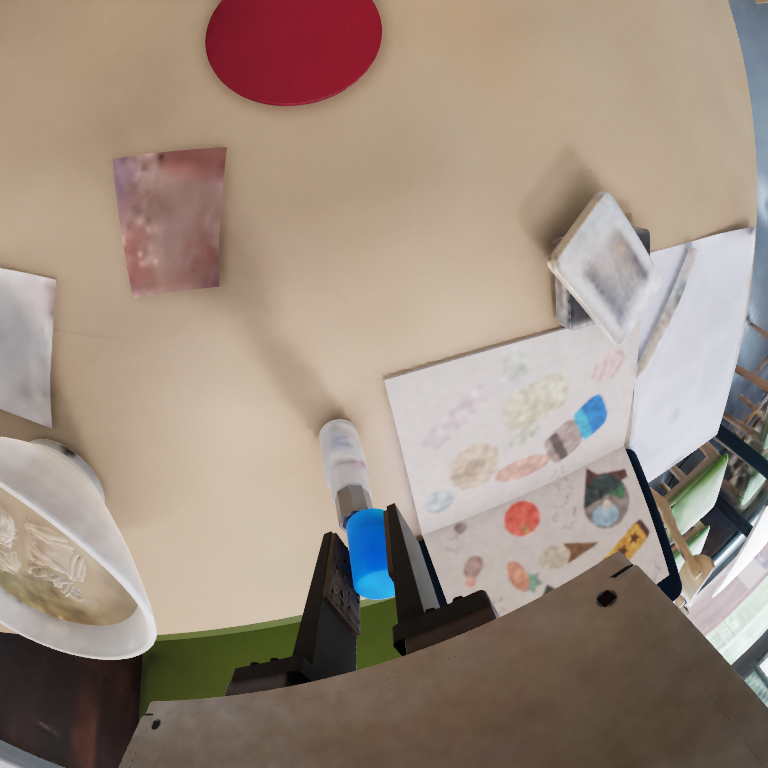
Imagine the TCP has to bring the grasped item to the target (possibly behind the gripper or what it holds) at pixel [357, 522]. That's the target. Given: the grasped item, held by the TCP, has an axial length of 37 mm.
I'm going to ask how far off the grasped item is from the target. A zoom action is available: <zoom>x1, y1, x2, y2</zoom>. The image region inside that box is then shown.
<zoom>310, 480, 450, 620</zoom>
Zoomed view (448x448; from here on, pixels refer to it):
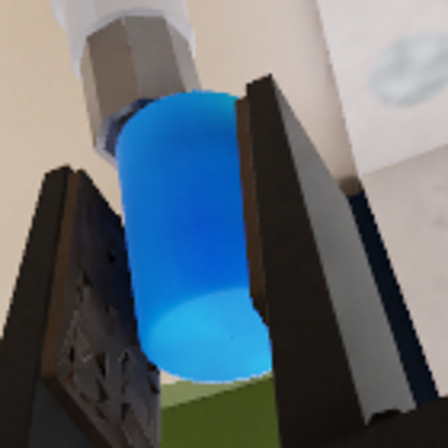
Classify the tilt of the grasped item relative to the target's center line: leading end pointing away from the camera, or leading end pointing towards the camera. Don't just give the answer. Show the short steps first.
Leading end at (193, 145)
30 mm back along its center line: (223, 297)
If it were straight, that would be at (236, 300)
The difference has a component of 6.1 px towards the camera
At about 3.89 px/mm, that's 6.1 / 3.89 = 1.6 mm
Its tail end leans asin(1.6 / 30) = 3° that way, so its leading end points away from the camera
So: Away
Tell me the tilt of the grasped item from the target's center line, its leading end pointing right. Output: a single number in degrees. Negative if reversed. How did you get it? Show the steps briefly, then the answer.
Leading end at (193, 145)
30 mm back along its center line: (223, 297)
If it were straight, that would be at (236, 300)
The difference has a component of 11.6 px left
At about 7.34 px/mm, that's 11.6 / 7.34 = 1.6 mm
Its tail end leans asin(1.6 / 30) = 3° that way, so its leading end points right
So: 3
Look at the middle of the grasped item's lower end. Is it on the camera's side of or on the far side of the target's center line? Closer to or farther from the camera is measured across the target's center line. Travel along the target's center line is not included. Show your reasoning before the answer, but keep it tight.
Leading end at (193, 145), target at (152, 137)
Gap along the axis ≈ 5.0 mm
Pushed straight on, it lands at (187, 122)
Its miss has a component of 6.2 px towards the camera
Scale that way ≈ 4.17 px/mm
Offset = 6.2 / 4.17 = 1.5 mm
So: Camera's side
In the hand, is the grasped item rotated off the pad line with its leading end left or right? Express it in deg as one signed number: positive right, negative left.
0
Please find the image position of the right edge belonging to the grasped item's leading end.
(270, 129)
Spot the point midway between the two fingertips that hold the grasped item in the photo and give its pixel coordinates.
(197, 194)
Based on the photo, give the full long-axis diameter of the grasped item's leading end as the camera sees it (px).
156
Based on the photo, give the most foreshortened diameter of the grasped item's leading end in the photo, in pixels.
105
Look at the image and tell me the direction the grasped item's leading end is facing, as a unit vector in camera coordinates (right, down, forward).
[-0.16, -0.41, 0.90]
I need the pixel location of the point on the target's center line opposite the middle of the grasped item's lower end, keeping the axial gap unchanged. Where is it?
(158, 160)
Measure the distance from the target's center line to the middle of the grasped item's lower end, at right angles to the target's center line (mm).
6.0
